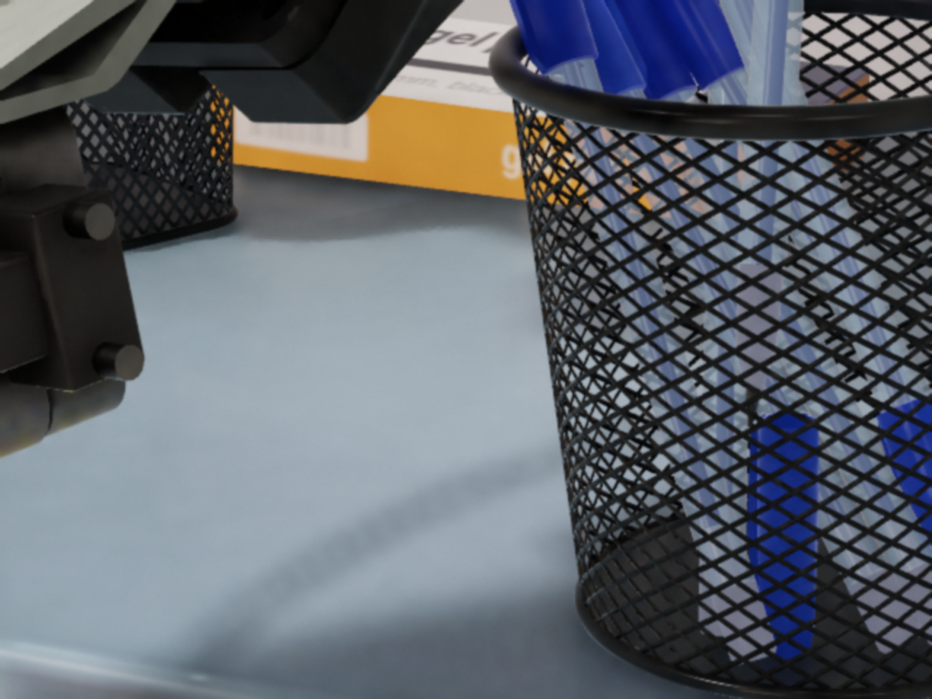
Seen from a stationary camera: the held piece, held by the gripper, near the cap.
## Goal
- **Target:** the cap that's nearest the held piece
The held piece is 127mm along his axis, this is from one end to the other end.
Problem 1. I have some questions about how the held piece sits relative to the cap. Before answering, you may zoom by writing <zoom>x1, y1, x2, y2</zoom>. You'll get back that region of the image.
<zoom>670, 290, 880, 500</zoom>
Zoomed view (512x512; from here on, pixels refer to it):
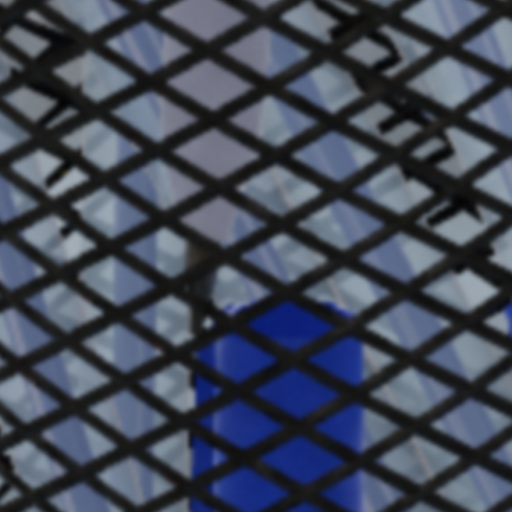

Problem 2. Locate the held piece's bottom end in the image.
[197, 333]

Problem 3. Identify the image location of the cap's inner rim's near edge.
[290, 340]

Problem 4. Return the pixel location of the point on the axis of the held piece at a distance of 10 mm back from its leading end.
[207, 175]

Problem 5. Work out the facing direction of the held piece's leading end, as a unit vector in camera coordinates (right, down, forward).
[-0.06, 1.00, 0.05]

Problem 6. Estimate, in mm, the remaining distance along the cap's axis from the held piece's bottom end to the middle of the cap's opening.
2 mm

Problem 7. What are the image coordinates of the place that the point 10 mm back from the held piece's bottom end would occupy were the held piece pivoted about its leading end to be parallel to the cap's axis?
[197, 183]

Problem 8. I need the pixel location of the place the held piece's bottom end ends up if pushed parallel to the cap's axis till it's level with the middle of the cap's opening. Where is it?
[197, 359]

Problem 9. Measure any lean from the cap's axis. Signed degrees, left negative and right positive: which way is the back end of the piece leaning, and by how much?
+4°

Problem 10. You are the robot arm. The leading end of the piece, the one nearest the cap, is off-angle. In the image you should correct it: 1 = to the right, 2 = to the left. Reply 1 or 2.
1

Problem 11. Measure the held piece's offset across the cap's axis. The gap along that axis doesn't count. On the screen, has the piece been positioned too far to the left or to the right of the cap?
It has been positioned too far to the left.

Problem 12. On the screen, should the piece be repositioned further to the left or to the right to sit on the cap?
It should be repositioned further to the right.

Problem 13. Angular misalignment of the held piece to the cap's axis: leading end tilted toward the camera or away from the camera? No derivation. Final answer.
Toward

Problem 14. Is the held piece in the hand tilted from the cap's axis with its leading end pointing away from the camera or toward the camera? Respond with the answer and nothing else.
Toward

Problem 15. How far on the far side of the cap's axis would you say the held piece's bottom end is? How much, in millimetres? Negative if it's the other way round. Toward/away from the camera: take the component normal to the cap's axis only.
-7

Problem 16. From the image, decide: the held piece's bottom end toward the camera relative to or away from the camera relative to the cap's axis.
Toward
